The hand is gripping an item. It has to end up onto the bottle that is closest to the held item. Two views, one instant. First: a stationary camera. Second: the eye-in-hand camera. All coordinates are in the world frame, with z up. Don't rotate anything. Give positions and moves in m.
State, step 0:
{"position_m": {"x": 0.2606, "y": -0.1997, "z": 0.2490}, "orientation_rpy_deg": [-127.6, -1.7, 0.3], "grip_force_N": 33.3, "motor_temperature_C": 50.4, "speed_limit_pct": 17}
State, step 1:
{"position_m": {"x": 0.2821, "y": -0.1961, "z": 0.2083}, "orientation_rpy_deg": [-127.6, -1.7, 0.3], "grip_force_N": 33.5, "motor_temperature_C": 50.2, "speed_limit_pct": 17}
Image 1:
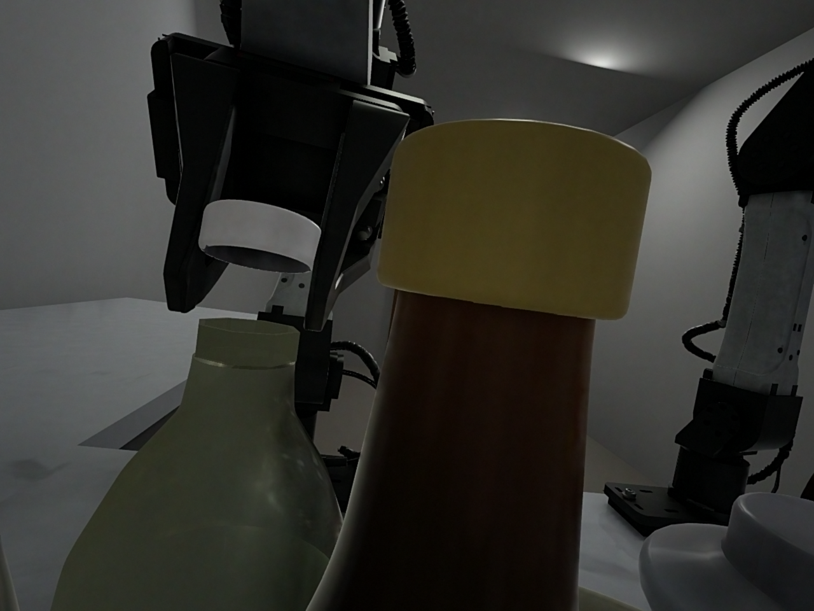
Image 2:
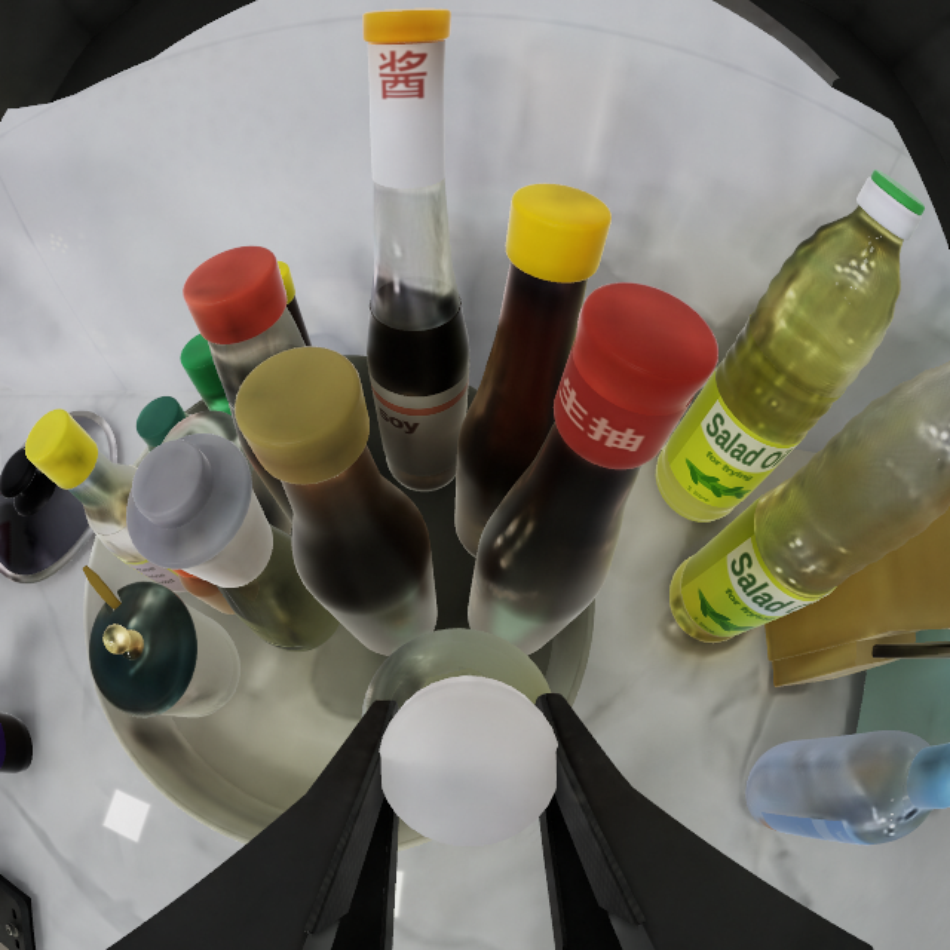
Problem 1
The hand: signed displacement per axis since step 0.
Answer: {"x": 0.0215, "y": 0.0036, "z": -0.0407}
